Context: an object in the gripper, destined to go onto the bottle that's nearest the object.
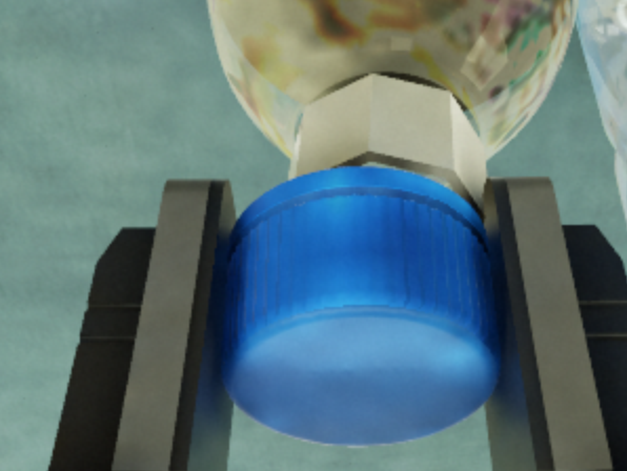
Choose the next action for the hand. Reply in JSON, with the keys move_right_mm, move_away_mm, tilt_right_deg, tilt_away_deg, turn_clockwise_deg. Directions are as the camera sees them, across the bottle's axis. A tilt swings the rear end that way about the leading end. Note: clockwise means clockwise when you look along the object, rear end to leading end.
{"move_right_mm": 2.8, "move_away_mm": -1.4, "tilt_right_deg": -4, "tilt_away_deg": -5, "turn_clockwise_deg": 0}
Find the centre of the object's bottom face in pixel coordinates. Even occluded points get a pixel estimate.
[357, 256]
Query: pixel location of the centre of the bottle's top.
[382, 234]
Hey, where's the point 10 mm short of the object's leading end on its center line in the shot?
[359, 326]
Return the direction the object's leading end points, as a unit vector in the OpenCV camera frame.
[-0.01, -0.79, 0.62]
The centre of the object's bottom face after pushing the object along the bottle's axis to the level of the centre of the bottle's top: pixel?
[358, 241]
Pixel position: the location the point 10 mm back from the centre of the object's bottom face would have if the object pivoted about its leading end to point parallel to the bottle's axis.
[354, 321]
